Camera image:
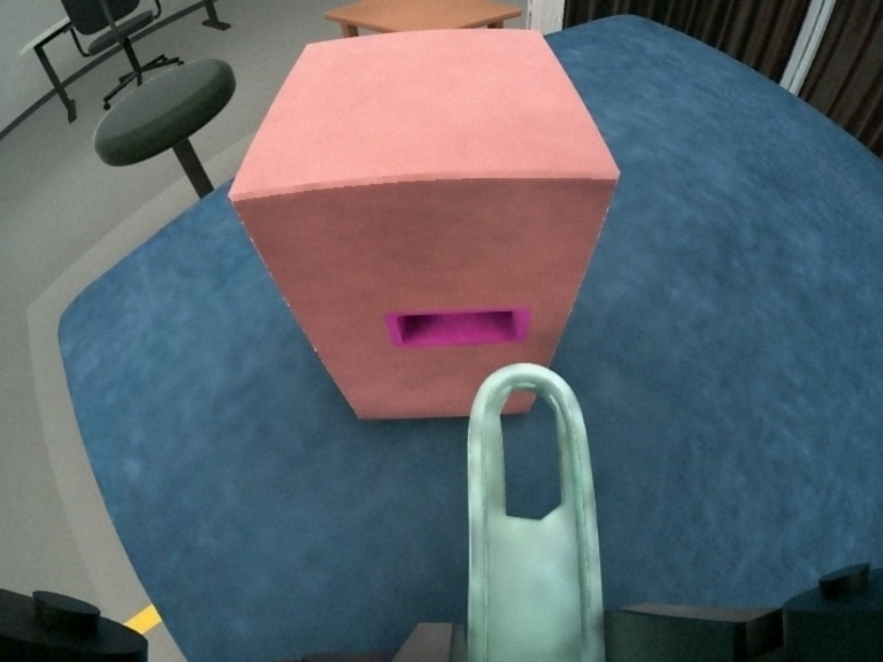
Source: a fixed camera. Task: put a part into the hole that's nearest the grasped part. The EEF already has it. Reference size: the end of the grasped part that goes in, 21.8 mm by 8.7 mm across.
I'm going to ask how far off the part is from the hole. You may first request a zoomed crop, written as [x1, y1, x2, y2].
[360, 192, 830, 662]
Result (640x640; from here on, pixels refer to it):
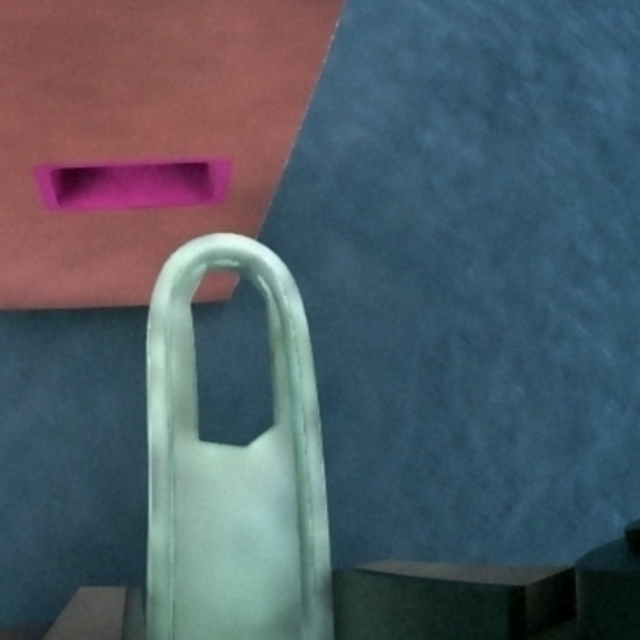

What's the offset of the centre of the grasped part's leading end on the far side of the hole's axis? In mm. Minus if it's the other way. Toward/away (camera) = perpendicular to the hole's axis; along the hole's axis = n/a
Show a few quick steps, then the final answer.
Leading end at [218, 243], hole at [134, 186]
Gap along the axis ≈ 11.2 mm
Pushed straight in, it lands at [209, 176]
Its miss has a component of 2.6 px nearer to the camera
Scale that way ≈ 3.35 px/mm
Offset = 2.6 / 3.35 = 0.8 mm
Final answer: -0.8

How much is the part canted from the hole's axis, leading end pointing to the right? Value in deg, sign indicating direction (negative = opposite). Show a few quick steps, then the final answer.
Leading end at [218, 243]
30 mm back along its center line: [235, 456]
If it were straight, that would be at [239, 456]
The difference has a component of 4.7 px to the left
At about 7.94 px/mm, that's 4.7 / 7.94 = 0.6 mm
Its rear end leans asin(0.6 / 30) = 1° that way, so its leading end points to the right
Final answer: +1

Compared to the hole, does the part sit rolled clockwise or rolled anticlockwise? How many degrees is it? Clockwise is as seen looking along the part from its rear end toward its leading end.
clockwise, 1°

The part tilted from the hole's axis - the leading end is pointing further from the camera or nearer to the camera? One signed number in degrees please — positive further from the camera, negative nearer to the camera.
+2

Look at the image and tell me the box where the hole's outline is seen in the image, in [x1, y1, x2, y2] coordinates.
[48, 161, 220, 208]

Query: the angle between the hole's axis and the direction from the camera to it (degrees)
59°

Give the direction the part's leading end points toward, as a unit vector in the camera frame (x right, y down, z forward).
[0.00, -0.85, 0.53]

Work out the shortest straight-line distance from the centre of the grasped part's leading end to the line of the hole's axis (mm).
11.5 mm
